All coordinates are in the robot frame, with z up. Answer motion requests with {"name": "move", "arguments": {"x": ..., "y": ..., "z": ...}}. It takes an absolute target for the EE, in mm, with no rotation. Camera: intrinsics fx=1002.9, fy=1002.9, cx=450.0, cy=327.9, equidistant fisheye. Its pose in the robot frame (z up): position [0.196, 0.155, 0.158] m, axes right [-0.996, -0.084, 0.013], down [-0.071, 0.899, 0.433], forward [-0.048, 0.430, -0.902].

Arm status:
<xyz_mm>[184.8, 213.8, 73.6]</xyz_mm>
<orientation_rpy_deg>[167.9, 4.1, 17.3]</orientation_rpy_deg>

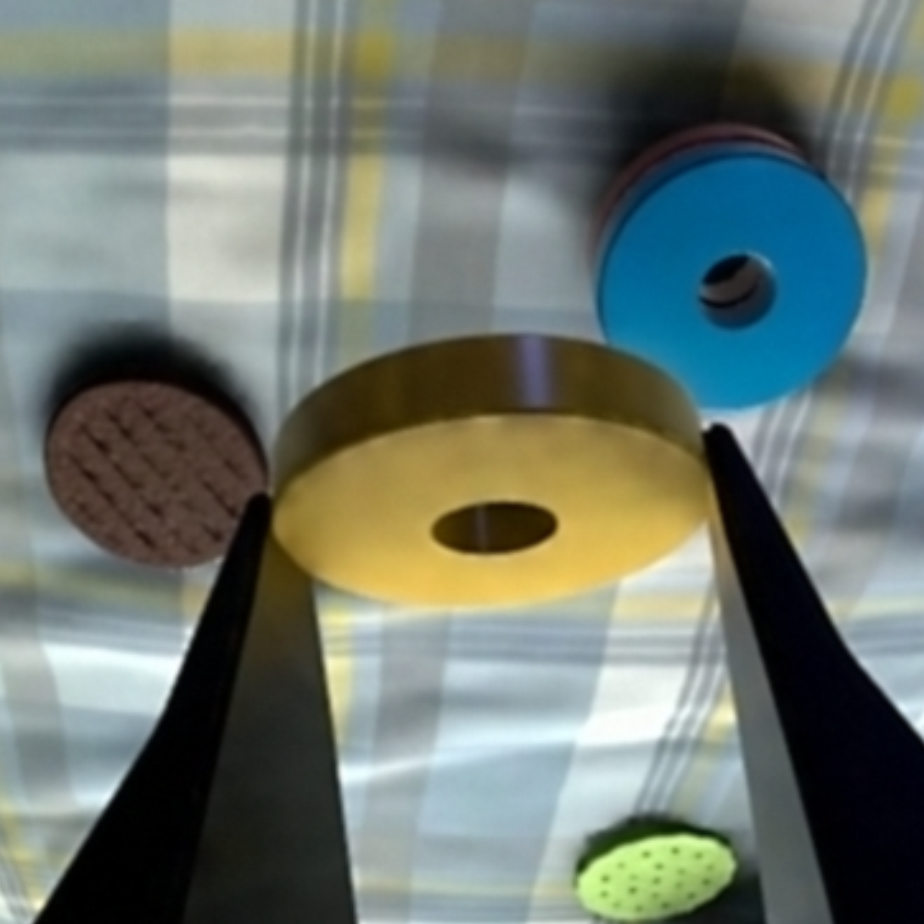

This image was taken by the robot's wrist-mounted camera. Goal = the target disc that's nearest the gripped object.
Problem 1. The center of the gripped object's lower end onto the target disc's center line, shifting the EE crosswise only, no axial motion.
{"name": "move", "arguments": {"x": 142.7, "y": 214.0, "z": 73.6}}
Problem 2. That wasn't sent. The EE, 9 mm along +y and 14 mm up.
{"name": "move", "arguments": {"x": 184.8, "y": 222.8, "z": 87.6}}
